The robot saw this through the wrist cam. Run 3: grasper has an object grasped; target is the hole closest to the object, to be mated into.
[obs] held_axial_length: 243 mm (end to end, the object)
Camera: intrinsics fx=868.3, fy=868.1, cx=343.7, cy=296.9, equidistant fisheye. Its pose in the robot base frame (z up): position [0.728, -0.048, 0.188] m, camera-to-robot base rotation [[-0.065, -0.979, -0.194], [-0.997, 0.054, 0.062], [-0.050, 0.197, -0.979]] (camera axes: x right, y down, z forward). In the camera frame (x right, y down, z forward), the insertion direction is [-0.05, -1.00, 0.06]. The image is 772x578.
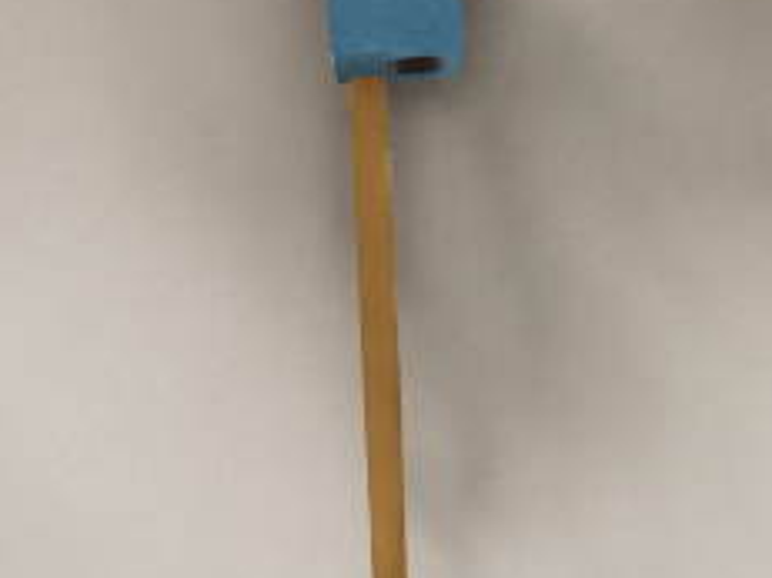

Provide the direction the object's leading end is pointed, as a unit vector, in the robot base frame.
[0.98, -0.01, -0.19]

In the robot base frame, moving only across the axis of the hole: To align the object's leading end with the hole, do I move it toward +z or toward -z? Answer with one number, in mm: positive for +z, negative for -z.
+3.0

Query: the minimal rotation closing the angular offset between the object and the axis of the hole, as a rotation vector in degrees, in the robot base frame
[0, 3, 0]

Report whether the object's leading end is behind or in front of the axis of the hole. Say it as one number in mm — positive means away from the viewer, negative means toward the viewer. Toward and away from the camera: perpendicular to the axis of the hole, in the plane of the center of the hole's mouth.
+3.0

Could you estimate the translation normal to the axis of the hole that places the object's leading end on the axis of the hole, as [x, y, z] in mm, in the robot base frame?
[0.8, -9.3, 3.0]
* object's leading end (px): (366, 78)
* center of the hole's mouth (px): (415, 65)
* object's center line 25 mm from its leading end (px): (373, 210)
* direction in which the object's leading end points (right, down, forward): [-0.05, -1.00, 0.00]
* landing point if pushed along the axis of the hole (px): (366, 73)
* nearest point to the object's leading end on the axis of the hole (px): (416, 71)
